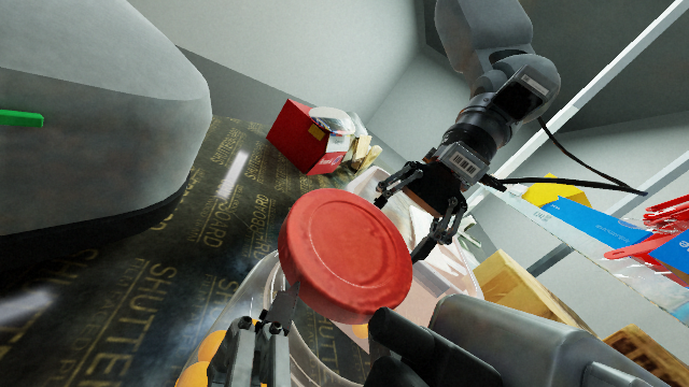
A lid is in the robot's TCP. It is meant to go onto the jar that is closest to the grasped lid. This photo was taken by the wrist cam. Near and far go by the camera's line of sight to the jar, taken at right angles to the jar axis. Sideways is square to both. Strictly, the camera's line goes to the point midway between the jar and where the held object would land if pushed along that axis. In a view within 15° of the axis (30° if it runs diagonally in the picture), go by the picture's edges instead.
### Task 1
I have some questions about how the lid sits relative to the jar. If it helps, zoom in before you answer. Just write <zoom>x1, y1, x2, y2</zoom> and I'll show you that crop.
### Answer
<zoom>160, 47, 500, 387</zoom>
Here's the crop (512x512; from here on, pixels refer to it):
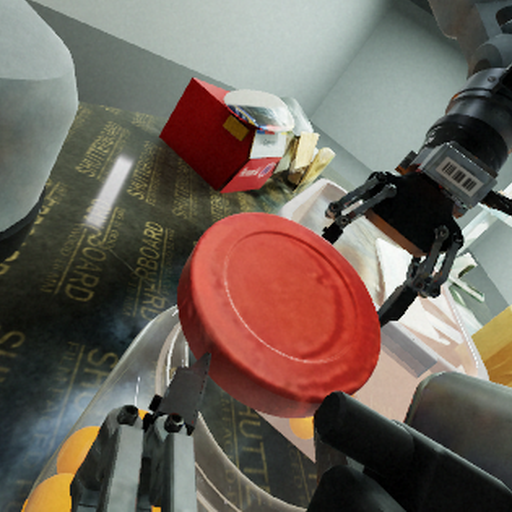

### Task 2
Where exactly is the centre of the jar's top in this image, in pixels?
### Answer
[284, 379]

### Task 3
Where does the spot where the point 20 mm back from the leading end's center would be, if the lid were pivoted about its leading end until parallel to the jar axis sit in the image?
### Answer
[296, 286]

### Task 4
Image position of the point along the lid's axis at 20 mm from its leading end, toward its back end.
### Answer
[293, 290]

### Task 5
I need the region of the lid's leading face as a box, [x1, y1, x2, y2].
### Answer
[177, 231, 361, 418]

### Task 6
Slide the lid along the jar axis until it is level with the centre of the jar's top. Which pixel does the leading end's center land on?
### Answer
[255, 332]

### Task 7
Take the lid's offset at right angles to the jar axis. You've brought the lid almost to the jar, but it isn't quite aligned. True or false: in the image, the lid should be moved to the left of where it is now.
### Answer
False

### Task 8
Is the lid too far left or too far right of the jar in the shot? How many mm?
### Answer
Left, 33.1 mm

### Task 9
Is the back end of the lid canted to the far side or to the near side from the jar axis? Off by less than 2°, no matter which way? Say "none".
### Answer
near side

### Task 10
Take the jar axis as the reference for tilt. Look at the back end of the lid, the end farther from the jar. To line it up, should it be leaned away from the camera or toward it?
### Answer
Away

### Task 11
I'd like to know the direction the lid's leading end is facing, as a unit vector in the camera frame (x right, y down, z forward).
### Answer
[-0.46, 0.67, 0.58]

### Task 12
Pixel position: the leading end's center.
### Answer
[277, 307]

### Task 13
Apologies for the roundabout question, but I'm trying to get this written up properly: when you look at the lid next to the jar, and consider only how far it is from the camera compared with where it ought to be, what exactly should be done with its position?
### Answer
Move it closer to the camera

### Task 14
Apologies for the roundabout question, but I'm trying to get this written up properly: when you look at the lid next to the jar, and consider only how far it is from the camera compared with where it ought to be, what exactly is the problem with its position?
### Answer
It's too far from the camera

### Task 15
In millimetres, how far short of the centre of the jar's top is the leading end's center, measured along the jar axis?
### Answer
25.5 mm
